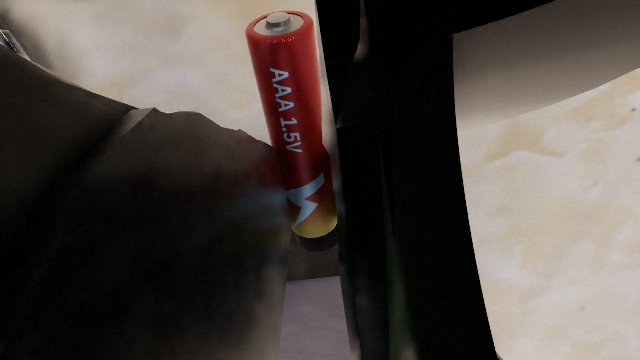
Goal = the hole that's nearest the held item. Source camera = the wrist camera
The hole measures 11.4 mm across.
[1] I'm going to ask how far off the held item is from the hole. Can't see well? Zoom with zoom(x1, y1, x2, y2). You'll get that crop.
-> zoom(160, 70, 430, 340)
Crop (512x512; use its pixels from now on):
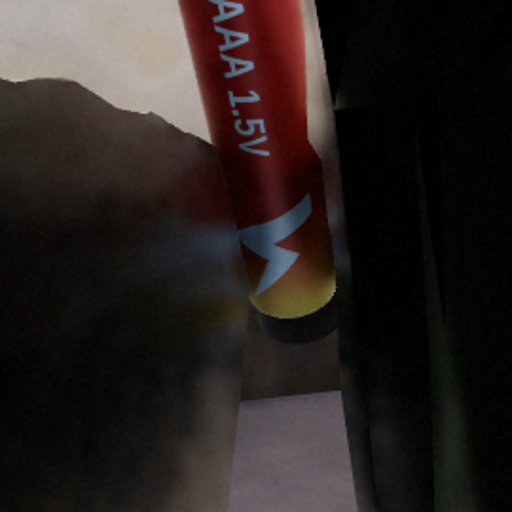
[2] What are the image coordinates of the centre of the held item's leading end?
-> (292, 286)
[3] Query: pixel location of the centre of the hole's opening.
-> (303, 302)
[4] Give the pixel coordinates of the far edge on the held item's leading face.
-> (279, 255)
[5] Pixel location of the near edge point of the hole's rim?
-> (319, 339)
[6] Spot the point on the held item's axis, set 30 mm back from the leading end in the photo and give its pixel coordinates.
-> (251, 58)
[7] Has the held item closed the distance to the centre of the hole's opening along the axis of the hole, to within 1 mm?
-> No
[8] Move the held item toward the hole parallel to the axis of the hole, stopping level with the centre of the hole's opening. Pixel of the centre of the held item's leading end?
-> (304, 314)
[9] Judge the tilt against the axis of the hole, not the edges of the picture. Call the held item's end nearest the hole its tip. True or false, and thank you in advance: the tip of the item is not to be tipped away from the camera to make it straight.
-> False
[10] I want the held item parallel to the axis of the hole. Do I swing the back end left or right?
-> Left
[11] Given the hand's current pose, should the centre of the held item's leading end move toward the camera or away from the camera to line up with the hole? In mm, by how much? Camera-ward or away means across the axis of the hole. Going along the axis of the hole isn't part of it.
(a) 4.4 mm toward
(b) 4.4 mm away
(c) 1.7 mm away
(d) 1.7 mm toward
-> c
